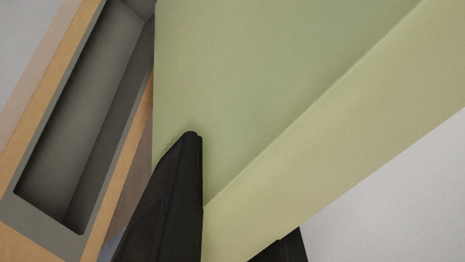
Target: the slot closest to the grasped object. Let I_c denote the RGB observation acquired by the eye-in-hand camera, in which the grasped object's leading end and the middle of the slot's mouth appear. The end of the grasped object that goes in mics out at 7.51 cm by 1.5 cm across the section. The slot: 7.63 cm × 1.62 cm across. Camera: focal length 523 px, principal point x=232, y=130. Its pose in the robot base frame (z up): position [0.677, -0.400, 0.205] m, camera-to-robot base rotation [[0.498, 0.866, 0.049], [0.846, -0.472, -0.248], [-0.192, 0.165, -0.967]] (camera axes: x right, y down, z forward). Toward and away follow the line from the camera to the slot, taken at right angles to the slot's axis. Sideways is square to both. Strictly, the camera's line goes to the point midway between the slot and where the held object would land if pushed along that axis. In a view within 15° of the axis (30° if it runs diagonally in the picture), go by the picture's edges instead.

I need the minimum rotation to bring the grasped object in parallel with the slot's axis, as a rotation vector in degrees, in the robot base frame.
[6, 7, -12]

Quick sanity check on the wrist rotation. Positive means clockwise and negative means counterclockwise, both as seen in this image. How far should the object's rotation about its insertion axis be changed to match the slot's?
10°

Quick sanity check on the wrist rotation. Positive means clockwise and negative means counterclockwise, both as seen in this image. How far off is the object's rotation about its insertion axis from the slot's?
-10°

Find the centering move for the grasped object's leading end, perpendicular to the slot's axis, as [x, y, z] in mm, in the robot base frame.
[-17.9, -1.1, 1.8]

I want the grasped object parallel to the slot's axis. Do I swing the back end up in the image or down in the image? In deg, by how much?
down, 13°

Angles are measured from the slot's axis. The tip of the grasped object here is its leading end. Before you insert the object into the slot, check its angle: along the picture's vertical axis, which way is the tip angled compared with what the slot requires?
Down

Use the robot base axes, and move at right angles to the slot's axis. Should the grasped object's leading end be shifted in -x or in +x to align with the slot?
-x

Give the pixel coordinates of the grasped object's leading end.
x=181, y=120

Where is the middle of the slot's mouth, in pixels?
x=110, y=73

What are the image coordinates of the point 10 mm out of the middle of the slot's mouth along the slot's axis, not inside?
x=131, y=55

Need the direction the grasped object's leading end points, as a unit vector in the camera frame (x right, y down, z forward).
[-0.55, 0.56, 0.62]

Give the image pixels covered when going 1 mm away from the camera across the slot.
3.4

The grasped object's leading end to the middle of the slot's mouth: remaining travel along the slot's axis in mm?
11.2 mm

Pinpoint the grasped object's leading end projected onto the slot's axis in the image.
x=133, y=53

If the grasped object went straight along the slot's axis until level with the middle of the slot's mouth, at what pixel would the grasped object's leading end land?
x=154, y=136
